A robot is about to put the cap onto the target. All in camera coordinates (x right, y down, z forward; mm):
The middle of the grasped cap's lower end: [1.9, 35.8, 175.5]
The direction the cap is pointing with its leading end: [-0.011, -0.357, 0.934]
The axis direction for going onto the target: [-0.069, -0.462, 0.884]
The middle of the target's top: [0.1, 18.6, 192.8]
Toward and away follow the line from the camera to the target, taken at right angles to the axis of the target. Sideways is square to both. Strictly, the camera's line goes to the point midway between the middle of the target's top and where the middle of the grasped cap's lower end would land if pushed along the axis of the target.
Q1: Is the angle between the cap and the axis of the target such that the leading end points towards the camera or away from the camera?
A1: Away
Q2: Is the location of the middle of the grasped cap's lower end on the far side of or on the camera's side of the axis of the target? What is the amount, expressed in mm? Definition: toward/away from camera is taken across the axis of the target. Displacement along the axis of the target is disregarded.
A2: Far side, 7.2 mm
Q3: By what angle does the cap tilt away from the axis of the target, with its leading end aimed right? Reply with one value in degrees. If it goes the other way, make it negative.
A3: 2.6
